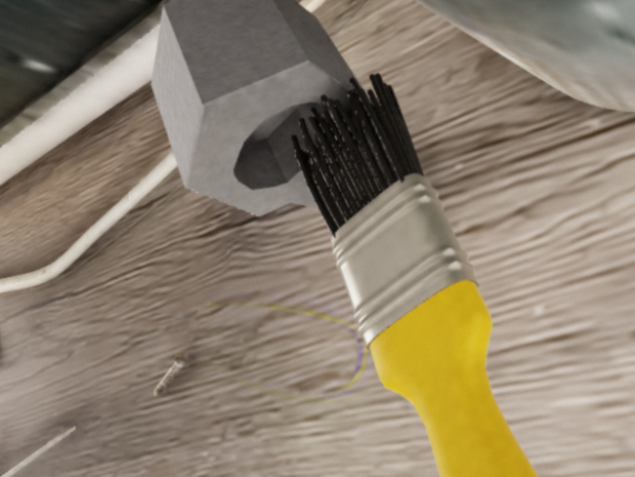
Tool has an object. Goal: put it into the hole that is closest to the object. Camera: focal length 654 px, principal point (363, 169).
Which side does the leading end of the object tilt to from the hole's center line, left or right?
right

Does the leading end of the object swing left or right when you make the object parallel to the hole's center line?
left

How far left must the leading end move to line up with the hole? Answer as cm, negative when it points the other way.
1.62

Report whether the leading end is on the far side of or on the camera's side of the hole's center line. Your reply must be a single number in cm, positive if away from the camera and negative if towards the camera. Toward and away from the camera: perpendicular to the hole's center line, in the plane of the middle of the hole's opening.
-0.23

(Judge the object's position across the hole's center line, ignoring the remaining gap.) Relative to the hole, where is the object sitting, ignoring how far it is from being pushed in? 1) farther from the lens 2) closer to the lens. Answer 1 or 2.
2
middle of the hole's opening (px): (282, 147)
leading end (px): (339, 114)
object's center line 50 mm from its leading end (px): (408, 286)
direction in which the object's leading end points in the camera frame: [-0.30, -0.73, 0.61]
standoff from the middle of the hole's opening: 0.14 cm
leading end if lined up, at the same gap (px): (284, 150)
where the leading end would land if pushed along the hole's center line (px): (337, 110)
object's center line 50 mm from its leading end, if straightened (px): (433, 273)
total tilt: 6 degrees
